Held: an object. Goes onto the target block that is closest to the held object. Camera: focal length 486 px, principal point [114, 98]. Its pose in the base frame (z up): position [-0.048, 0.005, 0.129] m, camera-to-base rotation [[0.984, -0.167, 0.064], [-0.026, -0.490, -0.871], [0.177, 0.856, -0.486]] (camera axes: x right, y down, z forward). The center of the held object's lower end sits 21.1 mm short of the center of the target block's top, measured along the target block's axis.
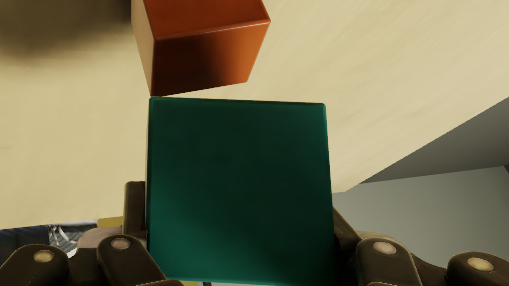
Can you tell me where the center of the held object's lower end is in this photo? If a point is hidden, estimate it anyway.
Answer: [223, 116]

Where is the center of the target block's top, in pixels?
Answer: [206, 64]

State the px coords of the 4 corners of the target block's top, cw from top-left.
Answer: [154, 40], [274, 20], [248, 83], [149, 100]

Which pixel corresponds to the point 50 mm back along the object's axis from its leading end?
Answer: [223, 273]

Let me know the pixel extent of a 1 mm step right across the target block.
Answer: 2.9

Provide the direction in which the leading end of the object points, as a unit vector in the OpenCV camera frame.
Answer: [0.05, -0.97, 0.24]

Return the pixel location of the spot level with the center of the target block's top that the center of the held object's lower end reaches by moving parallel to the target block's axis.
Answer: [206, 64]

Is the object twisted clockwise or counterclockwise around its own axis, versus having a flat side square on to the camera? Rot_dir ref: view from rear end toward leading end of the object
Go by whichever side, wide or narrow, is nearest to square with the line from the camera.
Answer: Clockwise

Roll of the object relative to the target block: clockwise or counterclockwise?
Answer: Counterclockwise

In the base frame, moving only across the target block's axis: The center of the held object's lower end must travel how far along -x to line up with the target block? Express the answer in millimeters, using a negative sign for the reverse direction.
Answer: -0.1

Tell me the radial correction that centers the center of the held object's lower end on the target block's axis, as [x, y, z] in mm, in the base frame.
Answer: [0.1, 0.1, 0.0]

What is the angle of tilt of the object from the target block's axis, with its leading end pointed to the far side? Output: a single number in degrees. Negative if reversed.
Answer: -11

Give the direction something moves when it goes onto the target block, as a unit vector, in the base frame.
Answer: [0.00, 0.00, -1.00]

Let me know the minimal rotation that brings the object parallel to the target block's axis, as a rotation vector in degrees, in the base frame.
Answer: [-16, 13, 0]

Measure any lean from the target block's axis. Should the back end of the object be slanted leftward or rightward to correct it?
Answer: It should be slanted rightward.

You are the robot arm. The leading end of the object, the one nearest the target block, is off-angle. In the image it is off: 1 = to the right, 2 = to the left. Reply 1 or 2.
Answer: 1

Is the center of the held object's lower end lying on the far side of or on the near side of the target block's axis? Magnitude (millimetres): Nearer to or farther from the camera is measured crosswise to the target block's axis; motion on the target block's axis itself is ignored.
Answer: 0.0 mm

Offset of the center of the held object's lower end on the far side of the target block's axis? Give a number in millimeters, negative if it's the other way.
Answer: 0.0

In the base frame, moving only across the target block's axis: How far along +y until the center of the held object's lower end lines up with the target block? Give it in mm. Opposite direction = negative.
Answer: 0.1

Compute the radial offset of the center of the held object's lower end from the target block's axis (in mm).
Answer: 0.1 mm
